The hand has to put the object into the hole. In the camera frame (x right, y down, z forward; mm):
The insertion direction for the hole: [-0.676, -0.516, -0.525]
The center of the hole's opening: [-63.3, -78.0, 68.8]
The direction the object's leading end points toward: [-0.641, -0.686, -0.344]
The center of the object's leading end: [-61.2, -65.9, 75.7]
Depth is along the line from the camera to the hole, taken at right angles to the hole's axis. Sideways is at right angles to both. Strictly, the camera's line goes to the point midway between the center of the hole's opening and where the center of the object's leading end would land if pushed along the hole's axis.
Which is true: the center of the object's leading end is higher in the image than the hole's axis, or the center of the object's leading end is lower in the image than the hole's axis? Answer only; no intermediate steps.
Lower
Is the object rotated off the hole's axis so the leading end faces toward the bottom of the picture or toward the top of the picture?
Up
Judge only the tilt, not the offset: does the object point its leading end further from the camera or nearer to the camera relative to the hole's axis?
Further
